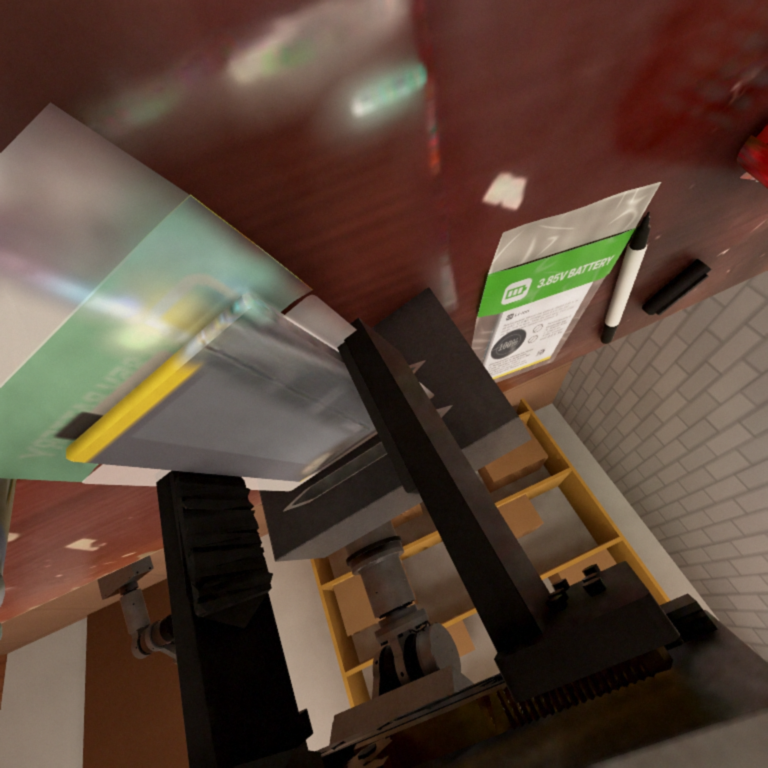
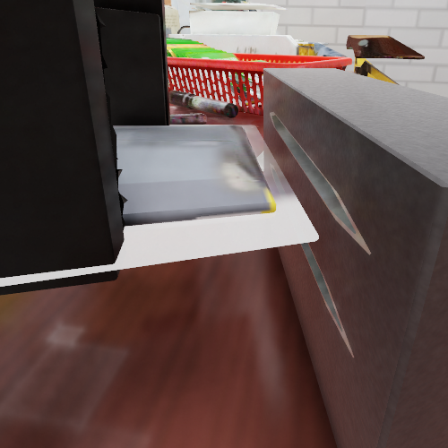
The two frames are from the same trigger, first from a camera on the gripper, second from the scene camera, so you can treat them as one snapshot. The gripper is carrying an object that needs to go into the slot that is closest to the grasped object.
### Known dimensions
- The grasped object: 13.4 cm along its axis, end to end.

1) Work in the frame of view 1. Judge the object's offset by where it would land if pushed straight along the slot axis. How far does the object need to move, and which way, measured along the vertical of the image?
5.9 mm toward the bottom
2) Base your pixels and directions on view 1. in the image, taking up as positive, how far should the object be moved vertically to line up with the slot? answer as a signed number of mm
-5.9 mm
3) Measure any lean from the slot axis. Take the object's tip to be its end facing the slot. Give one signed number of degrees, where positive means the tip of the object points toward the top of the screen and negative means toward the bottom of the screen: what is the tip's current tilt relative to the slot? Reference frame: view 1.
3
